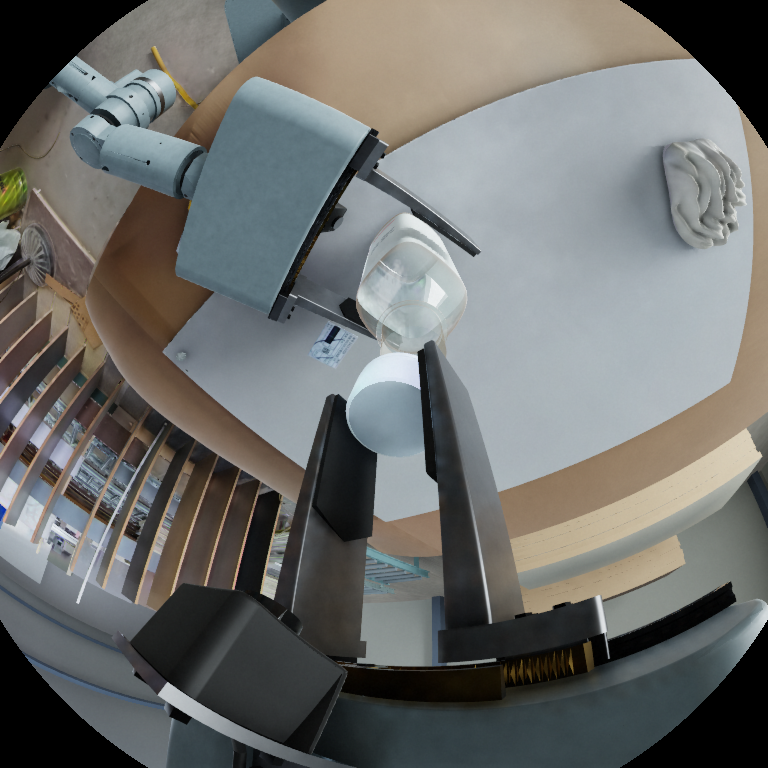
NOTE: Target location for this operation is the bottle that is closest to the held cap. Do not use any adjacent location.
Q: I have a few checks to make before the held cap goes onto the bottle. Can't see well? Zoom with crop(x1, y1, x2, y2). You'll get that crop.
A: crop(300, 260, 490, 450)
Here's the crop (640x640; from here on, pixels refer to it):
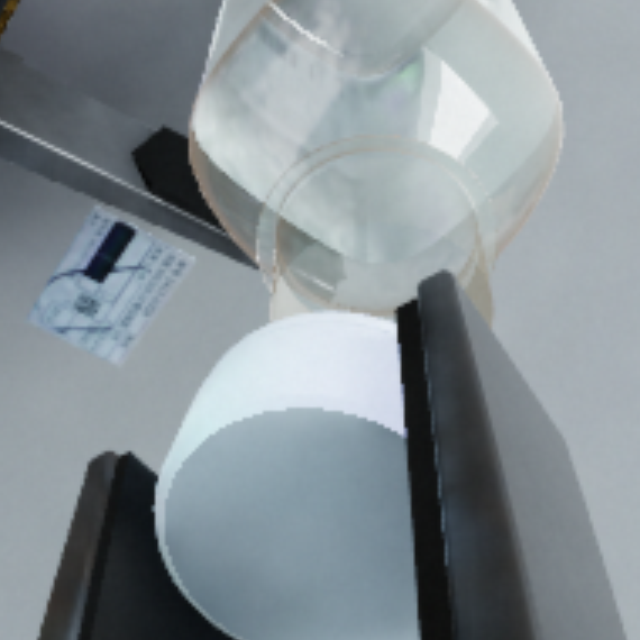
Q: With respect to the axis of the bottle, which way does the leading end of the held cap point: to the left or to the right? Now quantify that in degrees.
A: 7° right
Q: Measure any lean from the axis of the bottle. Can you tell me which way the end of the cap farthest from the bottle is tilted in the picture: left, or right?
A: Left
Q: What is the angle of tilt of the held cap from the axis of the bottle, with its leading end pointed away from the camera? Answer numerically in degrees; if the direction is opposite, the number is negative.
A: 13
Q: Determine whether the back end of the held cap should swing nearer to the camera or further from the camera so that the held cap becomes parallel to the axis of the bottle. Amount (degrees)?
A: 13° further
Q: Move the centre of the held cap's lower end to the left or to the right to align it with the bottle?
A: Right
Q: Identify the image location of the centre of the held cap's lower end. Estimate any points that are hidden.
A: (339, 449)
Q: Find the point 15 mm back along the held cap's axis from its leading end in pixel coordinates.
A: (323, 517)
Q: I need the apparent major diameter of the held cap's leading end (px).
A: 298
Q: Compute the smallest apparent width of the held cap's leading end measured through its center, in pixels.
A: 253
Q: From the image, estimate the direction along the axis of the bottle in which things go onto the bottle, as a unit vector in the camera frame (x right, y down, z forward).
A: [0.04, -0.67, 0.74]
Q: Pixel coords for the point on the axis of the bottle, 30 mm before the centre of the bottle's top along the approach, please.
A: (390, 462)
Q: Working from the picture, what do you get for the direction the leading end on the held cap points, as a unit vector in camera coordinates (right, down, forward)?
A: [0.17, -0.49, 0.86]
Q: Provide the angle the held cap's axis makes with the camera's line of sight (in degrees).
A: 32
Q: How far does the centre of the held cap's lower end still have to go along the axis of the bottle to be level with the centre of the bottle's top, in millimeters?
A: 28.9 mm
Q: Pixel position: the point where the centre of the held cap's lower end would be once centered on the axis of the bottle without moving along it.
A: (390, 456)
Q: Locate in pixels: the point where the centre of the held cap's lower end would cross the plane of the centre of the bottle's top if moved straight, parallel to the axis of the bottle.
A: (339, 311)
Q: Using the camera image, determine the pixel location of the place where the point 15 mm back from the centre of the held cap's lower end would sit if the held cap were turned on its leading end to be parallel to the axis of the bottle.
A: (339, 539)
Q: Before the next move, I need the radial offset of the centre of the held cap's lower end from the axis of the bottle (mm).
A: 6.5
